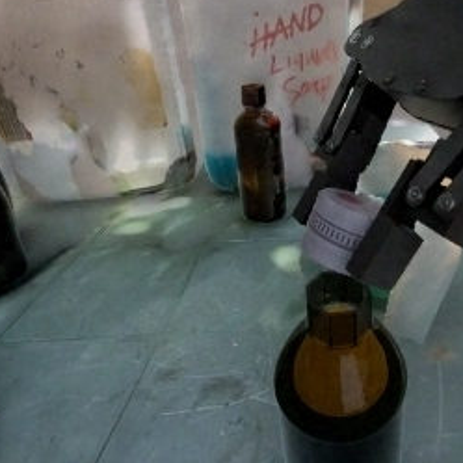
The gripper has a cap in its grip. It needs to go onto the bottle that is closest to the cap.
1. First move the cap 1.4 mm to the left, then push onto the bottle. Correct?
No. Tilt the cap's rear end 21.6° to the left and 14.1° toward the viewer, pivoting on its bottom. Then make that move, and push it straight on.
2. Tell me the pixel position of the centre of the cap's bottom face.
(341, 254)
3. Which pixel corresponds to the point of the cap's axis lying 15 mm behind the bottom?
(356, 213)
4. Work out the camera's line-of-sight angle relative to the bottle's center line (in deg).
49.0°
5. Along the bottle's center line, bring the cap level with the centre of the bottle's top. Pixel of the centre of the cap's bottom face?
(342, 288)
